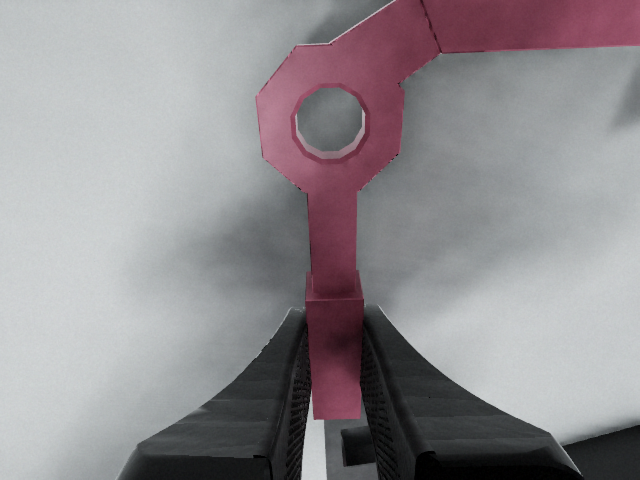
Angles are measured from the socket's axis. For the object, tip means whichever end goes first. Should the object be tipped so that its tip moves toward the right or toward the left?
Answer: Its tip should move toward the right.

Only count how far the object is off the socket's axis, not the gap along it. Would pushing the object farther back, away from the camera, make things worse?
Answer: Yes

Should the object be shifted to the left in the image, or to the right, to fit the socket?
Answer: It should be shifted to the right.

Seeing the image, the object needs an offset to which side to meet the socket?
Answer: The right

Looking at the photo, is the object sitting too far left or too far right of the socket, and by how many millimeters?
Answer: Too far left, 6.0 mm
